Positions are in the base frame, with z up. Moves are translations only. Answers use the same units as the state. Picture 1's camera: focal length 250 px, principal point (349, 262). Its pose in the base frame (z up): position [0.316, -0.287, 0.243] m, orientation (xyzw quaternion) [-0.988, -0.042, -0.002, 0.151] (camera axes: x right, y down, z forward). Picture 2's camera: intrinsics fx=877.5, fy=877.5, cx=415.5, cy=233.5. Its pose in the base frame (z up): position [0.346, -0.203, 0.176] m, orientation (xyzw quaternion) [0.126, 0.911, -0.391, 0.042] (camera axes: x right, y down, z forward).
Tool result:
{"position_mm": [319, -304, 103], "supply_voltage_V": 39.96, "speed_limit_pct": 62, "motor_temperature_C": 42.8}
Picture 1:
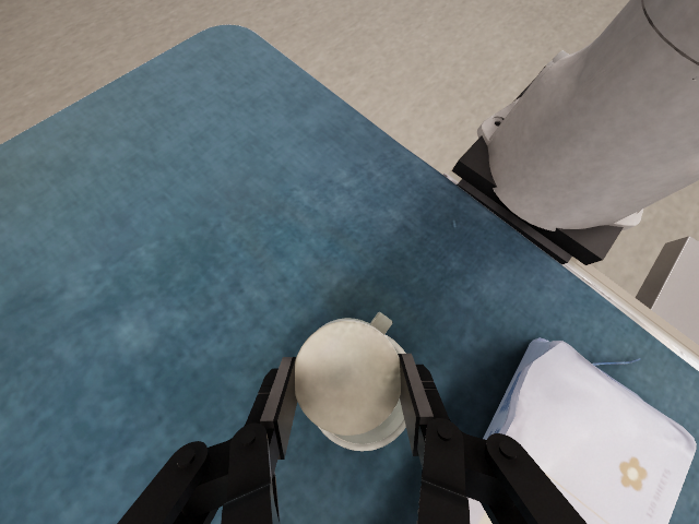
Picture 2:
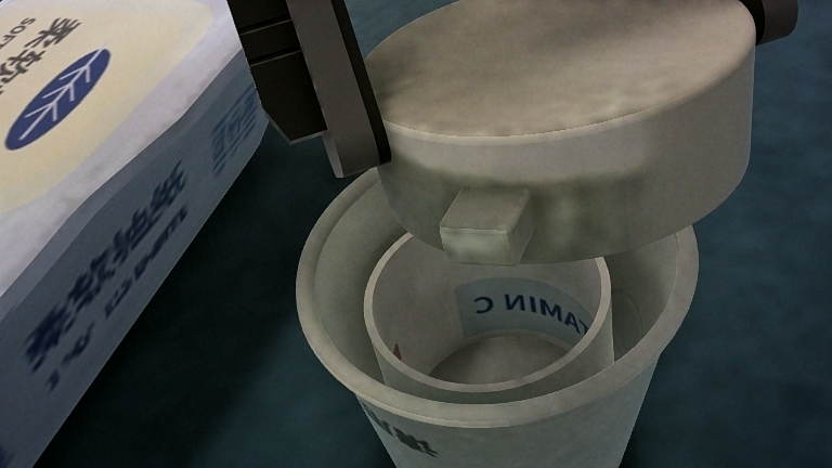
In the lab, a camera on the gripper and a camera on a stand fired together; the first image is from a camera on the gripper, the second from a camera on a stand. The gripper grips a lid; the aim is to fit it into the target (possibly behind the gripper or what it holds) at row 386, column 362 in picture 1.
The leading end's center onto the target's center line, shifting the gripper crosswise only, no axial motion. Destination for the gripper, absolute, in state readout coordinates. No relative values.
[330, -318, 103]
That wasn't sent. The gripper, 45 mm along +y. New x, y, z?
[319, -259, 103]
